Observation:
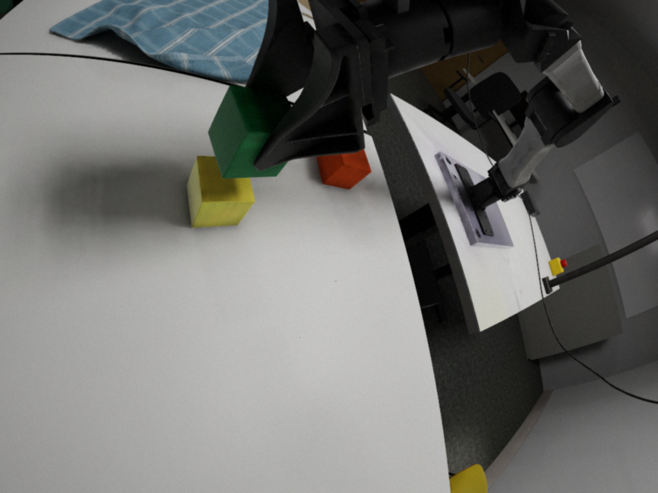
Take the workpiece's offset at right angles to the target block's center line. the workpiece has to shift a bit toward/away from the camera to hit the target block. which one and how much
toward, 2.7 mm
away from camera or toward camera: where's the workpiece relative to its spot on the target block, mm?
away from camera, 2.7 mm
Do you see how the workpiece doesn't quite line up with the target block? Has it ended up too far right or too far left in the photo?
It's ended up too far right.
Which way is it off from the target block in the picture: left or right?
Right
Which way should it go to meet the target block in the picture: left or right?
Left
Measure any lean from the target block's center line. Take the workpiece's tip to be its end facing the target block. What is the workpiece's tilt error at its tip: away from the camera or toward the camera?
The tip is off by 4° toward the camera.
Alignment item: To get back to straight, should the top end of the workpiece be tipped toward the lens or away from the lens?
The top end should be tipped 4° toward the lens.
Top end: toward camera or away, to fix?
toward
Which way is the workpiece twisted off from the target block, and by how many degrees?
Counterclockwise, 7°
